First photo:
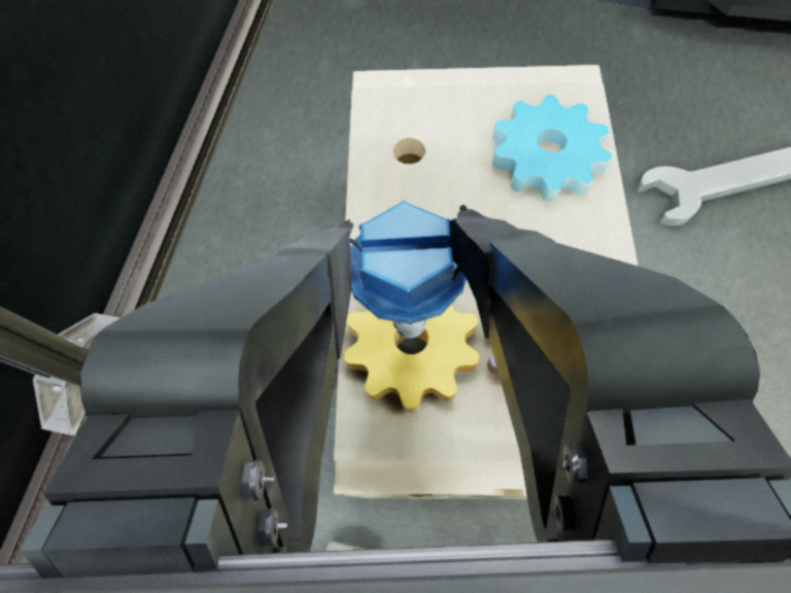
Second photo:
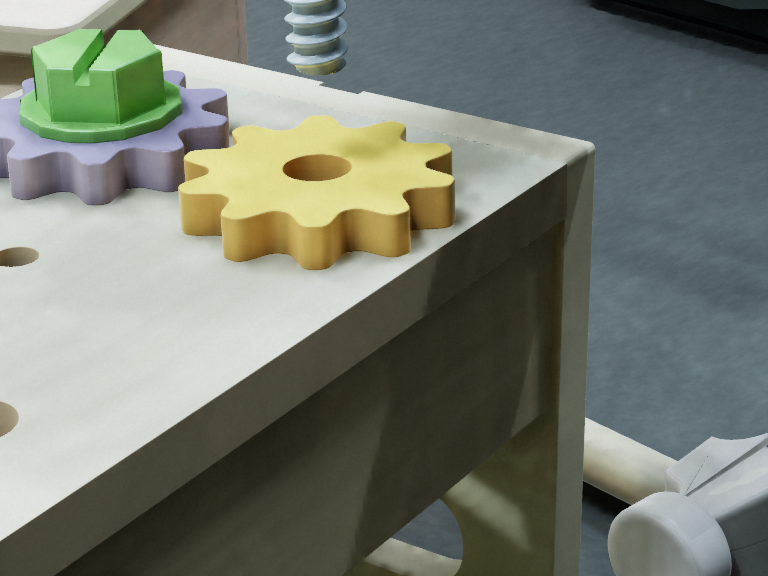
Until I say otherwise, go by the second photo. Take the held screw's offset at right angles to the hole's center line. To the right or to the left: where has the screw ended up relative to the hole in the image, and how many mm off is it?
To the right, 1.0 mm

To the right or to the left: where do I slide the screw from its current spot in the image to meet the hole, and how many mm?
To the left, 1.0 mm

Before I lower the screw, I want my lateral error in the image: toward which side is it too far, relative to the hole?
The right.

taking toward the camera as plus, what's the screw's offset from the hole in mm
-1.4 mm

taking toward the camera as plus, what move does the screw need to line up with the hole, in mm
+1.4 mm

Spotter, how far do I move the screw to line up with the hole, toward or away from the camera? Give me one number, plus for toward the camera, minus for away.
+1.4 mm
